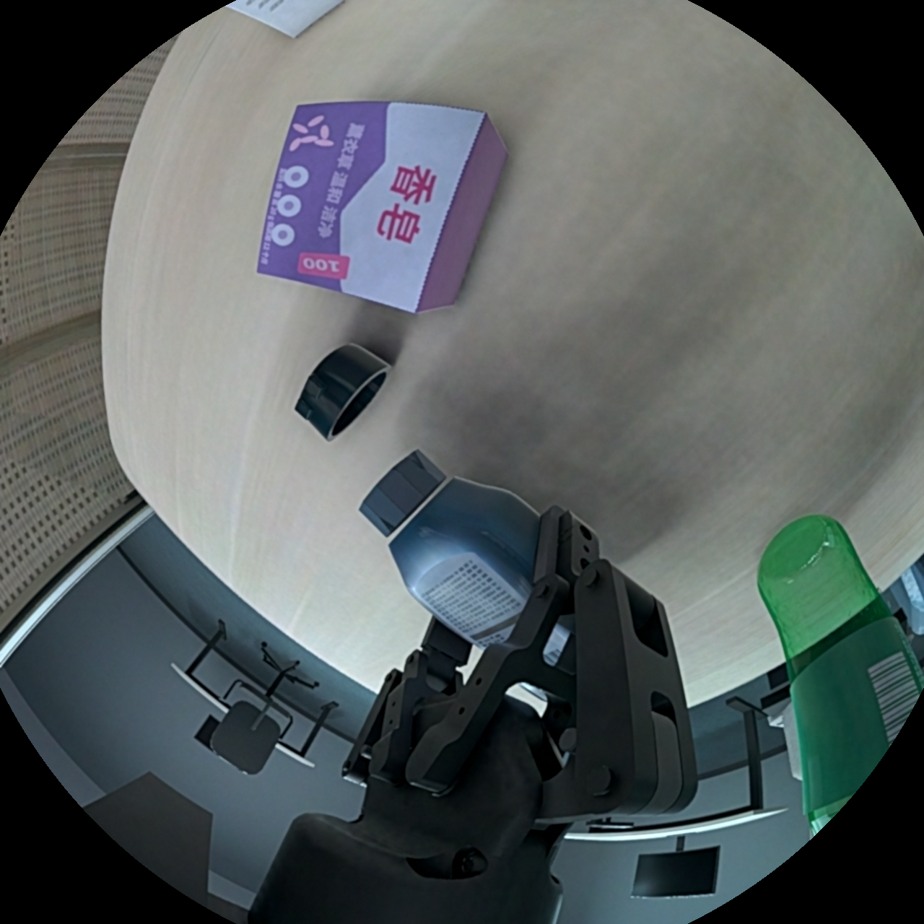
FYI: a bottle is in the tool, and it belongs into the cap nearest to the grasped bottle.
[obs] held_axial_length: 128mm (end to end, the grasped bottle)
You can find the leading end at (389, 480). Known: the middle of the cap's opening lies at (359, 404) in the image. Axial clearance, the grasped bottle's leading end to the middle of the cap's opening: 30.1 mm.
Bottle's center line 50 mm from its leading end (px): (476, 565)
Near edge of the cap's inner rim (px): (354, 396)
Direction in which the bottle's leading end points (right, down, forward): [-0.72, -0.70, 0.04]
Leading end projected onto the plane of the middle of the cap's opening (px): (334, 433)
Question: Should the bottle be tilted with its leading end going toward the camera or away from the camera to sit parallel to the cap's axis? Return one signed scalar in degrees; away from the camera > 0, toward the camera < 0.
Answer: -9.6
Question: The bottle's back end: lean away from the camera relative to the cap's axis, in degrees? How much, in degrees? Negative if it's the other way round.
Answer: -9.6
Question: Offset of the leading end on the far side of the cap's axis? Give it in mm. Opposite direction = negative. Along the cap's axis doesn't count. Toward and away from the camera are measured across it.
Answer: -1.2
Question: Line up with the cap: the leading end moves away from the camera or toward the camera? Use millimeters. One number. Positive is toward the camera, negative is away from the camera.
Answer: -1.2
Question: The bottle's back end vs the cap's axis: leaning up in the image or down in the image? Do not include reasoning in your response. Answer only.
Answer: Down
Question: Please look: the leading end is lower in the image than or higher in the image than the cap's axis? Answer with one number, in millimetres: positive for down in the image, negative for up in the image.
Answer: 16.0
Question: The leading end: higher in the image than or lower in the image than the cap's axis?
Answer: Lower
